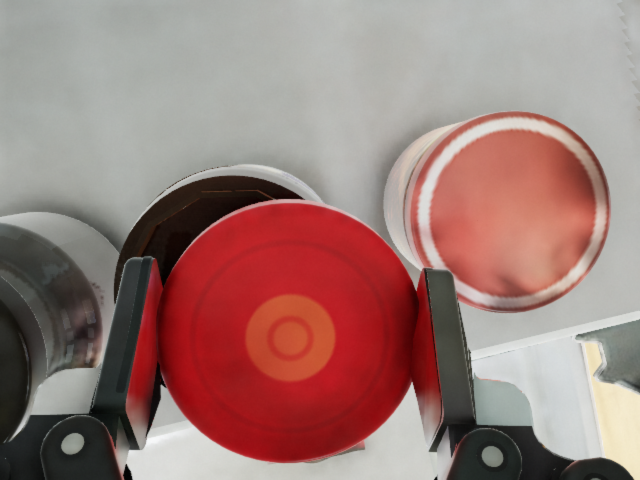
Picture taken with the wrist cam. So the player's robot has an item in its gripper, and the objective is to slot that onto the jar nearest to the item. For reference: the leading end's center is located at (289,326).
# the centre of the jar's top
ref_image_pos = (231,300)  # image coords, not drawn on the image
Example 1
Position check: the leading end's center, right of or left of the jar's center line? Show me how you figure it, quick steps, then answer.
Leading end at (289,326), jar at (231,300)
Gap along the axis ≈ 5.1 mm
Pushed straight on, it lands at (289,321)
Its miss has a component of 57.9 px right
Scale that way ≈ 3.88 px/mm
Offset = 57.9 / 3.88 = 14.9 mm
Final answer: right
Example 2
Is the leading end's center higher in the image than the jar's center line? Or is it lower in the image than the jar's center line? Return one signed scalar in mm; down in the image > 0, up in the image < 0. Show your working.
Leading end at (289,326), jar at (231,300)
Gap along the axis ≈ 5.1 mm
Pushed straight on, it lands at (289,321)
Its miss has a component of 21.7 px down in the image
Scale that way ≈ 3.8 px/mm
Offset = 21.7 / 3.8 = 5.7 mm
Final answer: +5.7
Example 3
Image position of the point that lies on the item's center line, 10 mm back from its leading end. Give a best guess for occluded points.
(290,337)
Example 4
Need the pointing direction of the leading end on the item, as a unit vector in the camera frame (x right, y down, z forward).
[-0.06, -0.13, 0.99]
